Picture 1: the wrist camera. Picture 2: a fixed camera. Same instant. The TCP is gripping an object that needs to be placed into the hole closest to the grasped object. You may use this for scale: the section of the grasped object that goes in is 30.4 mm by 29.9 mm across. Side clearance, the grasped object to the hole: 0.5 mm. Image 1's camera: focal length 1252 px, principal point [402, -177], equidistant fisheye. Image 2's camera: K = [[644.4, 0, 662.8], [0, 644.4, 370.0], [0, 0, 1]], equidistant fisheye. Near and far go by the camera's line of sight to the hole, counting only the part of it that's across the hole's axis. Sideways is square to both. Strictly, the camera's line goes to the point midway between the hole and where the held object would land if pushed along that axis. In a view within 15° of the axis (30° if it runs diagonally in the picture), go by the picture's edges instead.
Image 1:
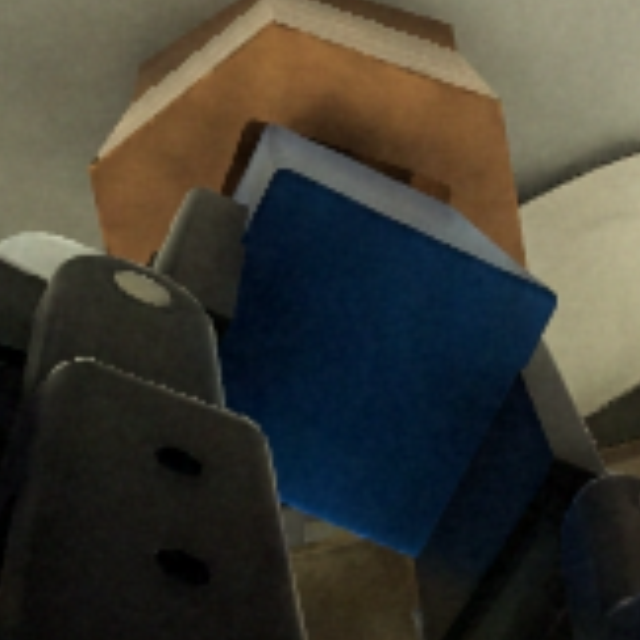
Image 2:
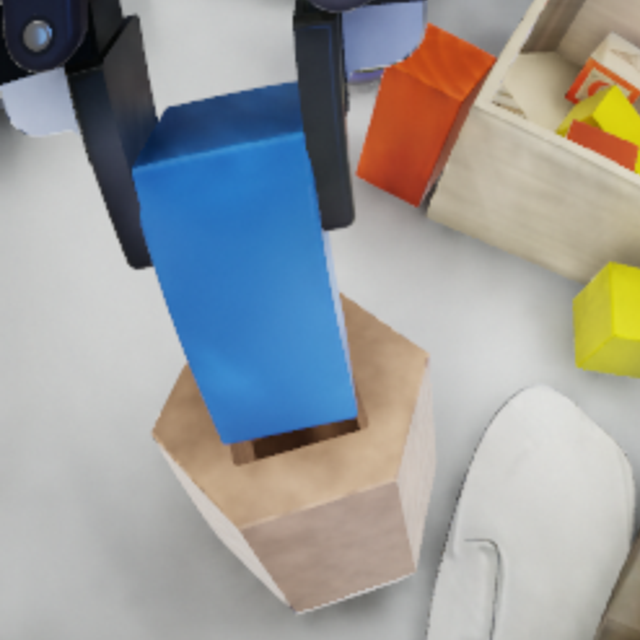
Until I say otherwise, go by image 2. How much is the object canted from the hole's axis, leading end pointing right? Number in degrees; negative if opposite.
0.4

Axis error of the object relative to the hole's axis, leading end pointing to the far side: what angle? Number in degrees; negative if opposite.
-8.5

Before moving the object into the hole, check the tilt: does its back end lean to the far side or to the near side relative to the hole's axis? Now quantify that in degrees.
8.5 degrees to the far side

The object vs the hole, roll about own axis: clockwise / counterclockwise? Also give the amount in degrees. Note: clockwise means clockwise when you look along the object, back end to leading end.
7.0 degrees clockwise

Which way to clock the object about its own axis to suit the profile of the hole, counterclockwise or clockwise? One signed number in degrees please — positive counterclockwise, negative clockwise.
7.0

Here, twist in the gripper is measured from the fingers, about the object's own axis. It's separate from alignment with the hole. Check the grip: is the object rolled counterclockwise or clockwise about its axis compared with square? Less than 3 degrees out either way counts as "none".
none

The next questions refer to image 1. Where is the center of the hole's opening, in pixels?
[315, 251]

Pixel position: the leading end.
[318, 259]

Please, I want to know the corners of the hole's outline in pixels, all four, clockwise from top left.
[248, 114], [456, 186], [379, 377], [176, 310]

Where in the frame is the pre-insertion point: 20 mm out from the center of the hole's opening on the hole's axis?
[318, 298]

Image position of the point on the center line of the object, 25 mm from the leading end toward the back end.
[329, 294]

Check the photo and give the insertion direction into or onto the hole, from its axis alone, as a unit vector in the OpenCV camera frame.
[-0.09, 0.03, 1.00]

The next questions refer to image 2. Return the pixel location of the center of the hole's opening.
[288, 390]

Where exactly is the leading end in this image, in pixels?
[287, 383]

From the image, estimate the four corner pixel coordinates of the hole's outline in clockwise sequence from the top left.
[217, 357], [338, 324], [370, 427], [233, 468]

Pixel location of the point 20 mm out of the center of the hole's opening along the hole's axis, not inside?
[269, 326]

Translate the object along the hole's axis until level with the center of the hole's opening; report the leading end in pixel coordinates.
[290, 391]

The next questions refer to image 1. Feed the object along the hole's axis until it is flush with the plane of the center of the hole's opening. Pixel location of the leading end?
[317, 253]
